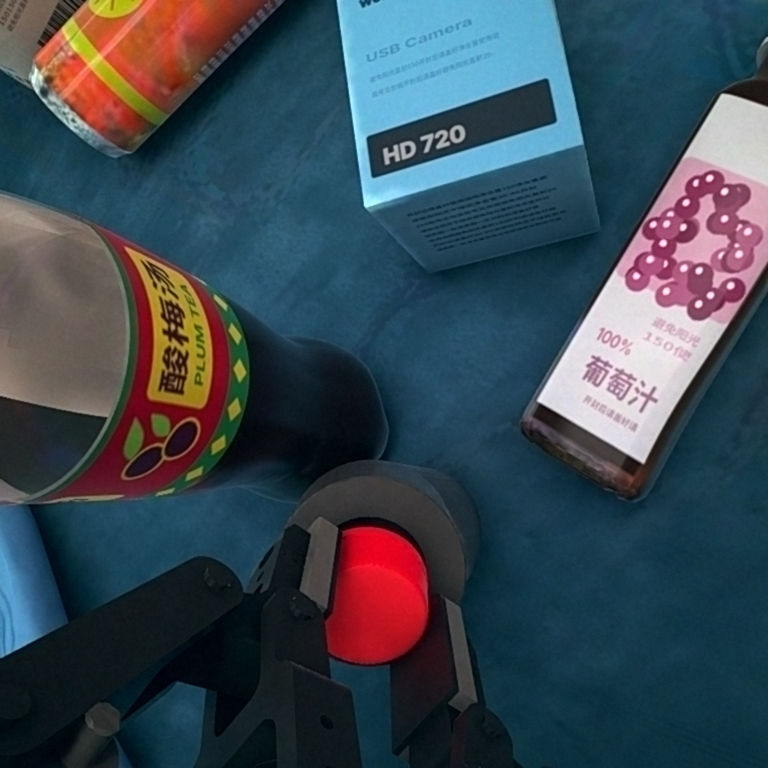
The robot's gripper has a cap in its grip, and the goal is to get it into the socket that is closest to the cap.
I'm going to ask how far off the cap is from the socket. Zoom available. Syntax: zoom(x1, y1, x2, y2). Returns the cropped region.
zoom(250, 470, 480, 700)
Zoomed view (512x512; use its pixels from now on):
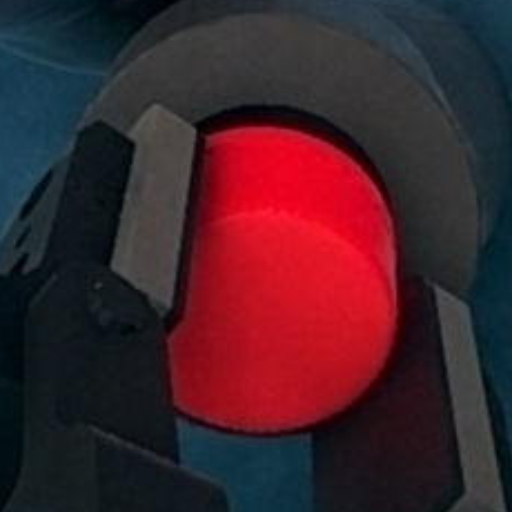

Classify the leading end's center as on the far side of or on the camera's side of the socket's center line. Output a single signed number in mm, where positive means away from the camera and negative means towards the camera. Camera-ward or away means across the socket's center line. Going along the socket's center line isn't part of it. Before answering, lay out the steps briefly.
Leading end at (263, 240), socket at (267, 228)
Gap along the axis ≈ 10.9 mm
Pushed straight in, it lands at (264, 214)
Its miss has a component of 13.4 px towards the camera
Scale that way ≈ 7.83 px/mm
Offset = 13.4 / 7.83 = 1.7 mm
Answer: -1.7

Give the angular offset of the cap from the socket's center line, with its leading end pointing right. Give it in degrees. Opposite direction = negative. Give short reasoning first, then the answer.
Leading end at (263, 240)
10 mm back along its center line: (260, 290)
If it were straight, that would be at (261, 267)
The difference has a component of 0.7 px left
At about 8.8 px/mm, that's 0.7 / 8.8 = 0.1 mm
Its back end leans asin(0.1 / 10) = 1° that way, so its leading end points right
Answer: +1

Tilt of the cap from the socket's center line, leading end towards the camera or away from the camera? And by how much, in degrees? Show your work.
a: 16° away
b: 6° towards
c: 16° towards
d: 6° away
If it were straight, the cap would be seen about 17° from end-on
It's seen about 33° from end-on
Its back end leans 33 - 17 = 16° away from the camera, so its leading end points towards the camera
Answer: c
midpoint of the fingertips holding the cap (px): (259, 290)
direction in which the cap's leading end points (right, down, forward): [0.02, -0.31, 0.95]
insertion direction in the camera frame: [-0.01, -0.04, 1.00]
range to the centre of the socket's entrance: 21.1 cm
